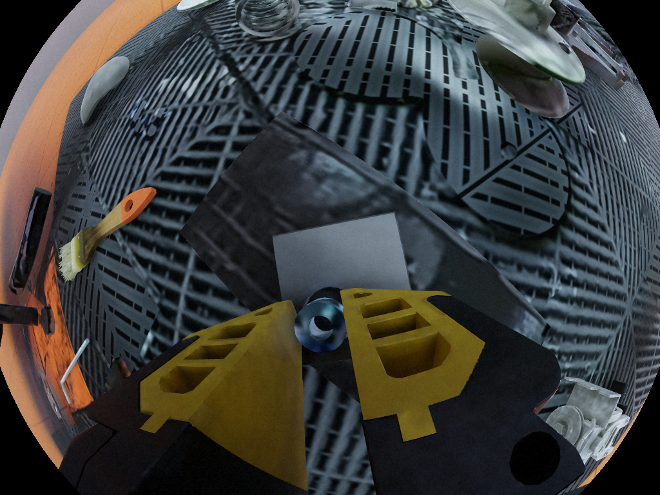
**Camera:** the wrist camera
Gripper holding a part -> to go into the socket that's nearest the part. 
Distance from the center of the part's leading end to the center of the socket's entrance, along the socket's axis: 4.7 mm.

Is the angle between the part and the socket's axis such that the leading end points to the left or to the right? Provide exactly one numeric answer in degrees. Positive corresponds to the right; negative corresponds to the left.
2
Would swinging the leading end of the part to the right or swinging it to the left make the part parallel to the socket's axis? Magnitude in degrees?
2° left
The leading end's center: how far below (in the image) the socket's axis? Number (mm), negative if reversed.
1.2
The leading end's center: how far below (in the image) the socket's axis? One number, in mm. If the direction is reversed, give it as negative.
1.2
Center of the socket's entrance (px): x=330, y=315
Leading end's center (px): x=325, y=319
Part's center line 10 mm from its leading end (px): x=321, y=326
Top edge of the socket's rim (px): x=330, y=286
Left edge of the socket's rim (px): x=302, y=314
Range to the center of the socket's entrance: 9.9 cm
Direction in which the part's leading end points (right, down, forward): [0.13, 0.07, 0.99]
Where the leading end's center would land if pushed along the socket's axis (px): x=327, y=318
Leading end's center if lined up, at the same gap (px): x=328, y=316
